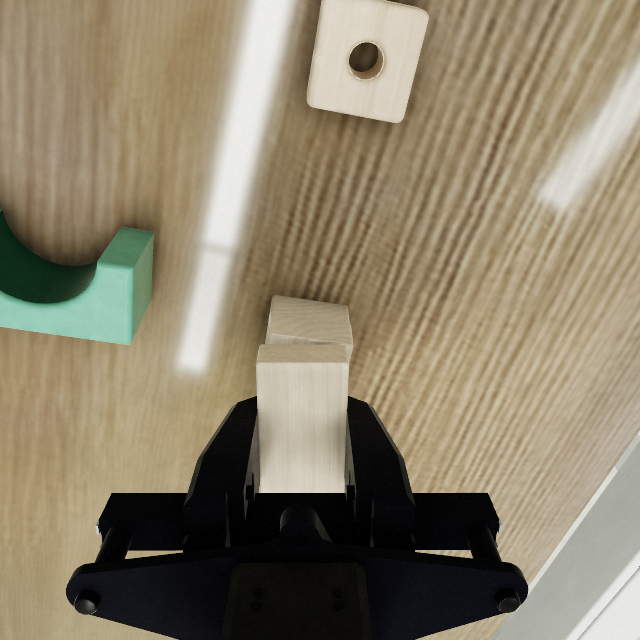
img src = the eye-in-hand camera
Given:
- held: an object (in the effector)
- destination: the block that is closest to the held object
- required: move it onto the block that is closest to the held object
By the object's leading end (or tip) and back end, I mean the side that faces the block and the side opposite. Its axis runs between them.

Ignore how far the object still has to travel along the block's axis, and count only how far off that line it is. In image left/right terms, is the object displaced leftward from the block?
No
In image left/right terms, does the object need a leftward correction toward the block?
Yes
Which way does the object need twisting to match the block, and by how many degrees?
Clockwise, 9°
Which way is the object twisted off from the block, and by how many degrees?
Counterclockwise, 9°
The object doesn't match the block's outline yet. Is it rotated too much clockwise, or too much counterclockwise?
It's rotated too much counterclockwise.
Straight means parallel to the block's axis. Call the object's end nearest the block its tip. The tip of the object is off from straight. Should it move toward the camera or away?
toward
